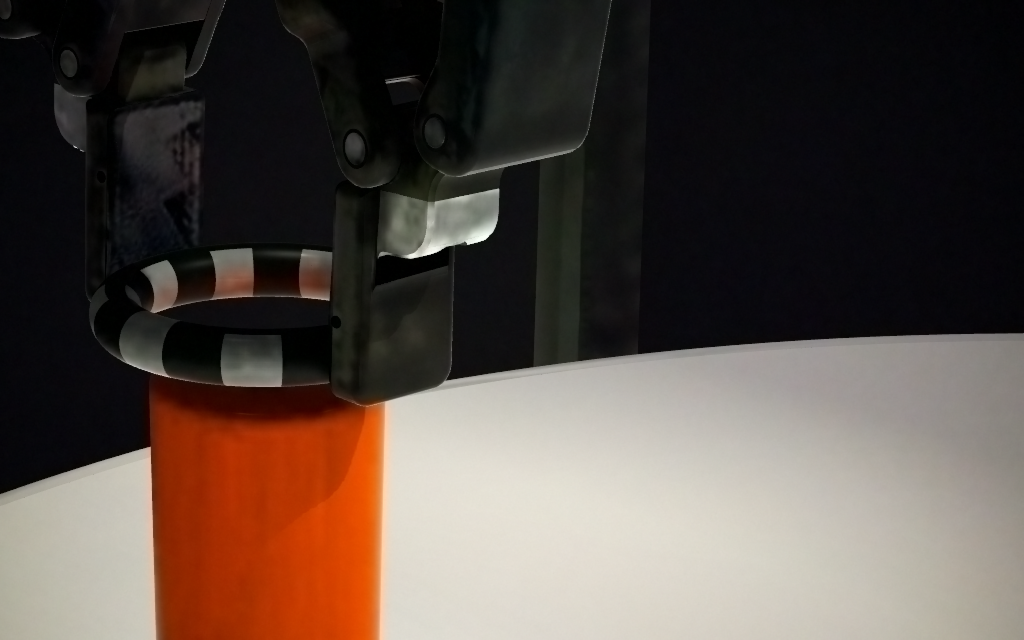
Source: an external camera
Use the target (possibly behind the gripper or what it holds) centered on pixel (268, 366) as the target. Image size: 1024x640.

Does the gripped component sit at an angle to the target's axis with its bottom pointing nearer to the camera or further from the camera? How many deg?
Nearer, 4 degrees
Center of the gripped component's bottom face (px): x=267, y=339
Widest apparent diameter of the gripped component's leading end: 338 px
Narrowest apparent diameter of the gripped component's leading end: 100 px
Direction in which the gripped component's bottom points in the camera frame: [-0.02, 0.96, 0.29]
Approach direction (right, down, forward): [-0.02, 0.93, 0.36]
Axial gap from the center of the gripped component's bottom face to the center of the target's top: 5.2 mm
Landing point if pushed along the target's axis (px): x=267, y=367
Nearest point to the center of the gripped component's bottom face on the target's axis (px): x=267, y=337
